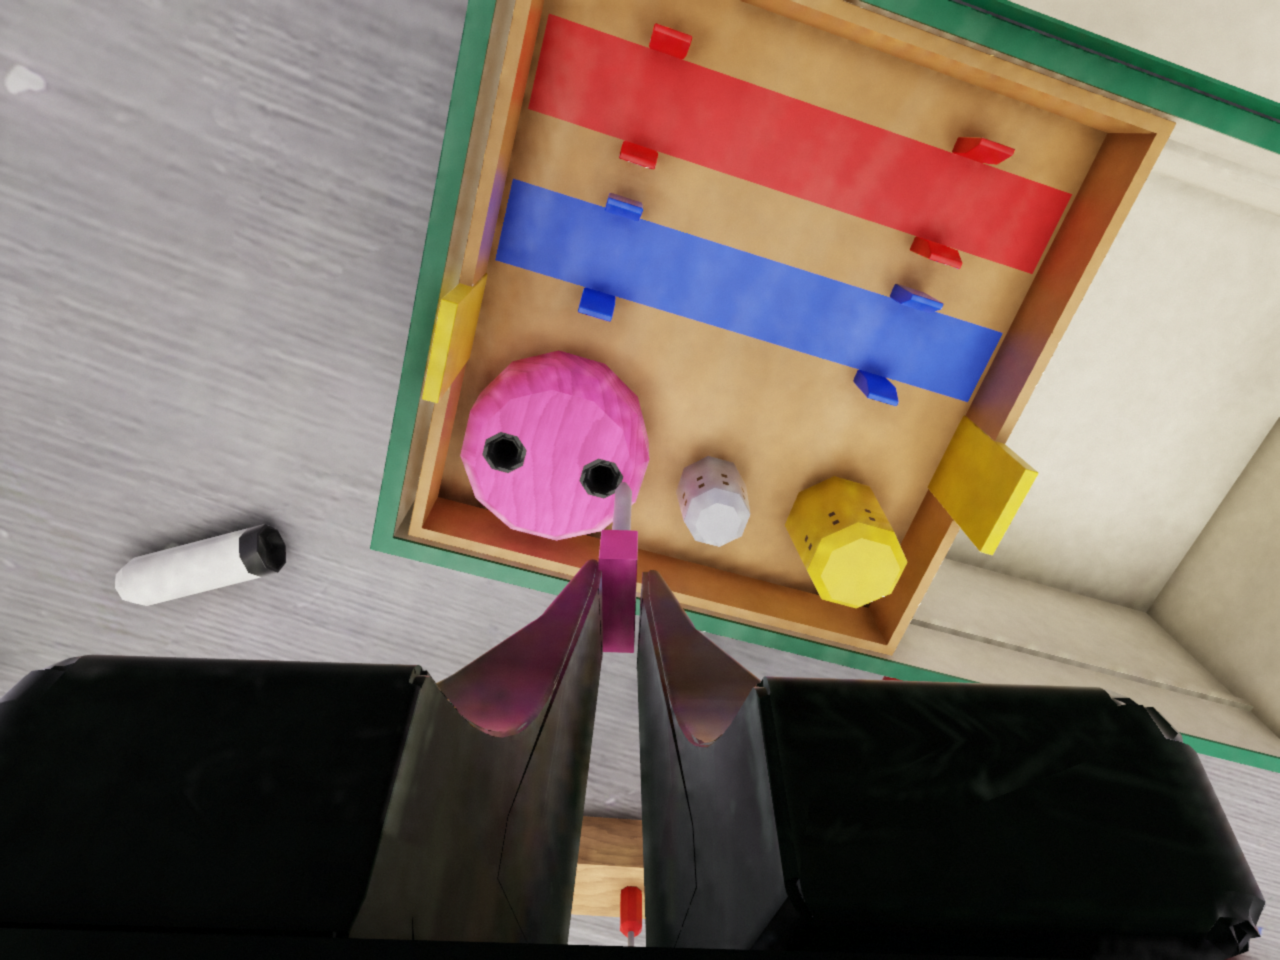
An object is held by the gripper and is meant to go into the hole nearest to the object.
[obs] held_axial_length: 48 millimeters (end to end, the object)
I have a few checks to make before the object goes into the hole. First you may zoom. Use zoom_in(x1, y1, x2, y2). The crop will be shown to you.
zoom_in(560, 440, 670, 550)
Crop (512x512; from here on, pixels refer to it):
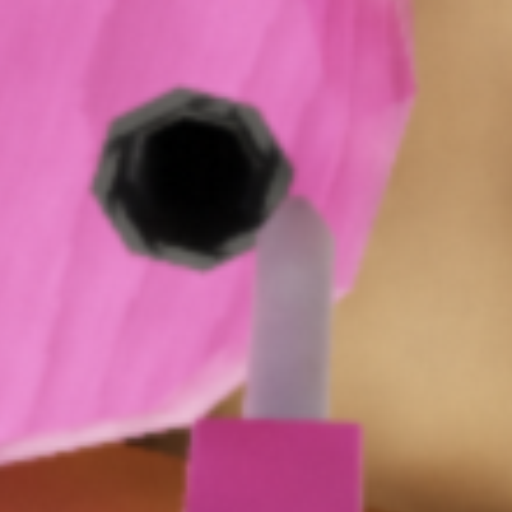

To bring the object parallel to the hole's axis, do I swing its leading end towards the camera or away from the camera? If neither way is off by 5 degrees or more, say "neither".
neither

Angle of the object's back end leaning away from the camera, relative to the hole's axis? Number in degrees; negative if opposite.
4

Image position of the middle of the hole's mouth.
[192, 180]

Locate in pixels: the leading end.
[297, 207]

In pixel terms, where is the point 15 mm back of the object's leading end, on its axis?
[289, 356]

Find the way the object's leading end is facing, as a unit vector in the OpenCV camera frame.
[0.01, -0.47, 0.88]

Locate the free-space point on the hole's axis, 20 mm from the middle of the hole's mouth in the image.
[177, 356]

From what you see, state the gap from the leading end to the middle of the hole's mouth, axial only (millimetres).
1.9

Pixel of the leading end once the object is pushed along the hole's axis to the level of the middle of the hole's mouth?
[298, 191]

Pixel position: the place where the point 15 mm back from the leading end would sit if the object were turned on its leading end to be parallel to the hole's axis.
[295, 338]
